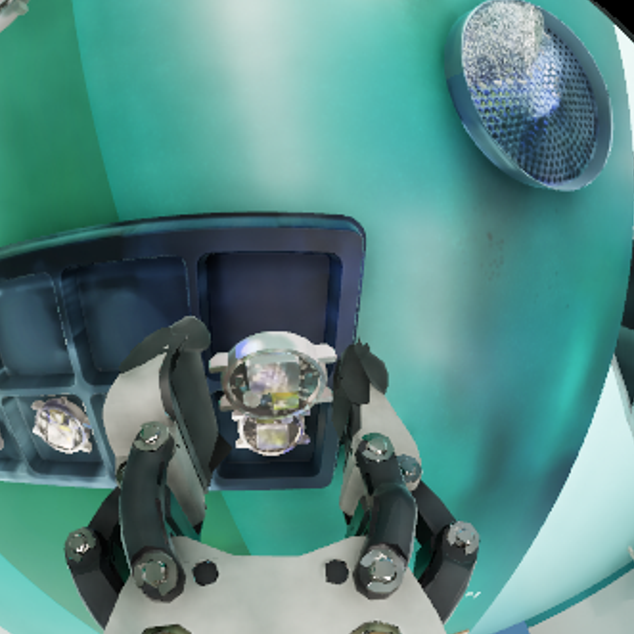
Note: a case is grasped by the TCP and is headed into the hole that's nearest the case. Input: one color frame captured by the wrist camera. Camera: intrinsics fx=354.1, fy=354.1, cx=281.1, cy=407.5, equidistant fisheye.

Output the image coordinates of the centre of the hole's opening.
x=269, y=320
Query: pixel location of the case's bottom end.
x=273, y=368
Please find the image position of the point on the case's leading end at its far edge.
x=276, y=401
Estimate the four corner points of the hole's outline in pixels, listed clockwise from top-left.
x=196, y=253, x=342, y=254, x=330, y=380, x=206, y=382
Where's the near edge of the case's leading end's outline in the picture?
x=269, y=328
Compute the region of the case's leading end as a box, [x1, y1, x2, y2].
[223, 328, 322, 401]
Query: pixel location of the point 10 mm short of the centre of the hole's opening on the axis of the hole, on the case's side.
x=270, y=328
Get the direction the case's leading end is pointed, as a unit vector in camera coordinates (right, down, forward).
[-0.07, -0.76, 0.65]
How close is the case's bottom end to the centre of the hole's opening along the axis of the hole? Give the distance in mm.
37 mm
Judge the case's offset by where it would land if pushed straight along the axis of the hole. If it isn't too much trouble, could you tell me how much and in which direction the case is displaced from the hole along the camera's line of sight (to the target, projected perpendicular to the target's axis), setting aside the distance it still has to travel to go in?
5 mm away from the camera
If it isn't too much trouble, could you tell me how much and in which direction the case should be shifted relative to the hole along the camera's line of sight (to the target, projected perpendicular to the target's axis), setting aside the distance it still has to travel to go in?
5 mm toward the camera
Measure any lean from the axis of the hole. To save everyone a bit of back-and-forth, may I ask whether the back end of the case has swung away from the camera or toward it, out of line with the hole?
Away
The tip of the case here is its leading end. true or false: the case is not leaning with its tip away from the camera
true
